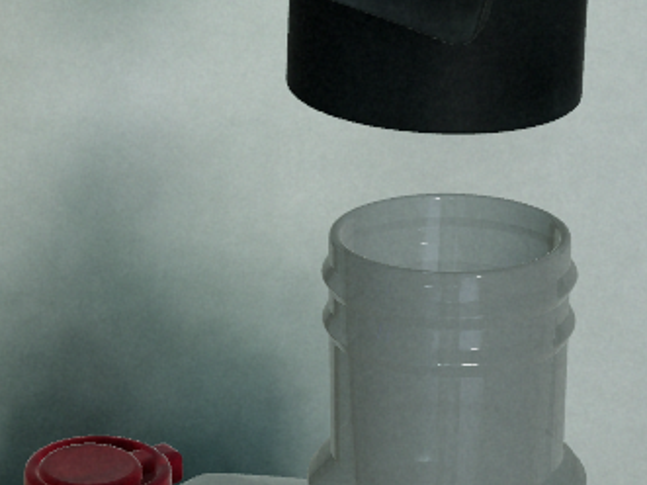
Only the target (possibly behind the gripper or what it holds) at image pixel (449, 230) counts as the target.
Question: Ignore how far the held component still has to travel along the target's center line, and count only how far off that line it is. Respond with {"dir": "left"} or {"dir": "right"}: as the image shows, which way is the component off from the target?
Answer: {"dir": "left"}

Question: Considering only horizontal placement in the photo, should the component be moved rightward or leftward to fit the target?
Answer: It should be moved rightward.

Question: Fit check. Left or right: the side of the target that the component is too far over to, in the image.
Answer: Left

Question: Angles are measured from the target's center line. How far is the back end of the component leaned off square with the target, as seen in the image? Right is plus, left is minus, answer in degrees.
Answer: 2.4°

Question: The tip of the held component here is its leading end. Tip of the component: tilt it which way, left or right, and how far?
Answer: 2.4° to the right
